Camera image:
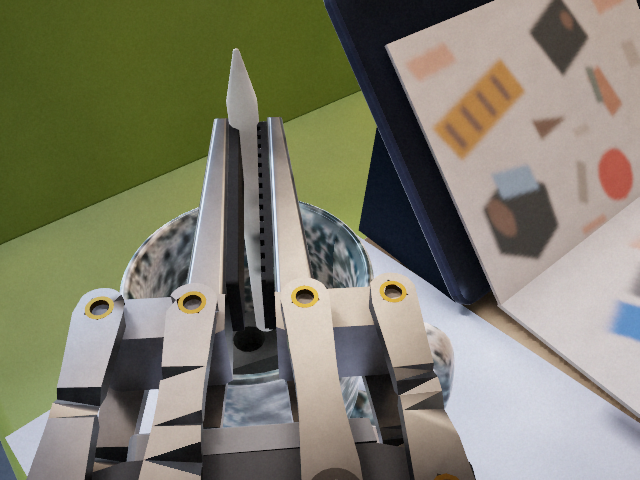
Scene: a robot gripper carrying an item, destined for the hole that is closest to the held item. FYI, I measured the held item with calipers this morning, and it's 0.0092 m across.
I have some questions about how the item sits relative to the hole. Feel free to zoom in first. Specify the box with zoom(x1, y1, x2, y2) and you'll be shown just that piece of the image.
zoom(210, 270, 330, 390)
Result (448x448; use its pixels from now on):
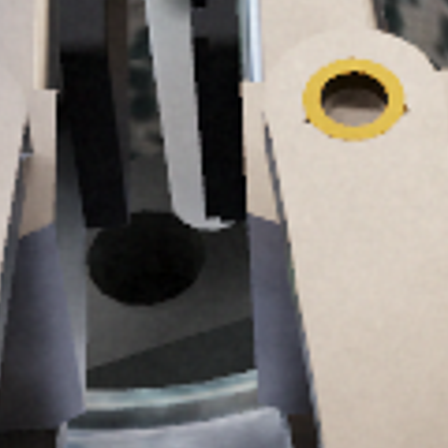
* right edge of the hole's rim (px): [205, 248]
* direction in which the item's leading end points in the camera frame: [0.00, 0.69, 0.73]
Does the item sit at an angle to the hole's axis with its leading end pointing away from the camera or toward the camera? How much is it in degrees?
away, 4°
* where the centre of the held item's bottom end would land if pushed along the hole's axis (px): [213, 217]
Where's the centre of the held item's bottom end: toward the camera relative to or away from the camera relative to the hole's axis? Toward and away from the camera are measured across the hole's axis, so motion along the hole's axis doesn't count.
away
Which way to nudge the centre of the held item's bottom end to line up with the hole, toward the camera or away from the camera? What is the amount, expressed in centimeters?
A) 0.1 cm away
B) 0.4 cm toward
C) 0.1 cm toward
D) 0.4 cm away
B
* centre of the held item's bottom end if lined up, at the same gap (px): [144, 246]
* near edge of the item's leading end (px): [217, 236]
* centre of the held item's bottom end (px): [212, 206]
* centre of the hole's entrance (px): [146, 257]
